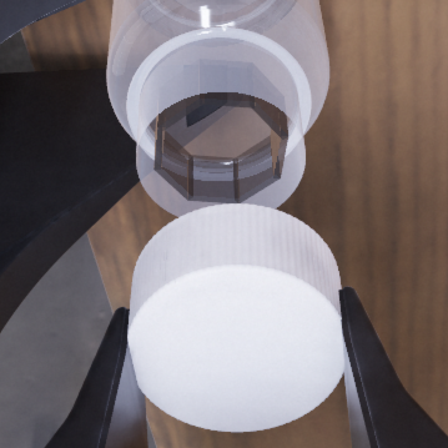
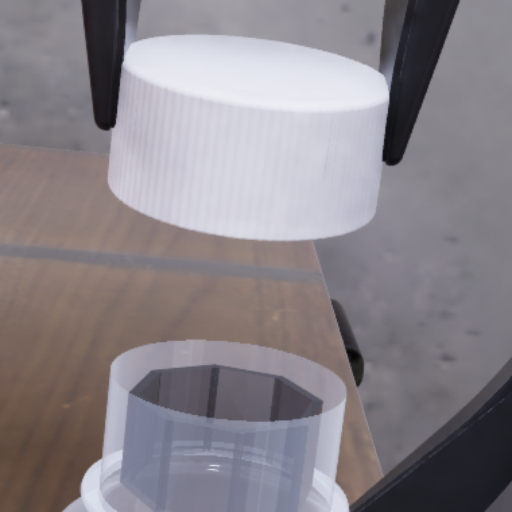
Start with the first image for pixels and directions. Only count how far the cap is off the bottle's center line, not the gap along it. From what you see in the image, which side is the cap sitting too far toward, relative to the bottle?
The right
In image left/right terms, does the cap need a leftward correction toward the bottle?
Yes
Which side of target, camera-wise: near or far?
Far.
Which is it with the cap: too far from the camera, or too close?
Too far from the camera, 10.3 mm.
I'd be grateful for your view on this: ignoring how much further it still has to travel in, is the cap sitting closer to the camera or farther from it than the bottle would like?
farther
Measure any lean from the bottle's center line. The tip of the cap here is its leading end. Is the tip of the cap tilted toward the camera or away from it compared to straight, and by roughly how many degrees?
Away from the camera, 7°
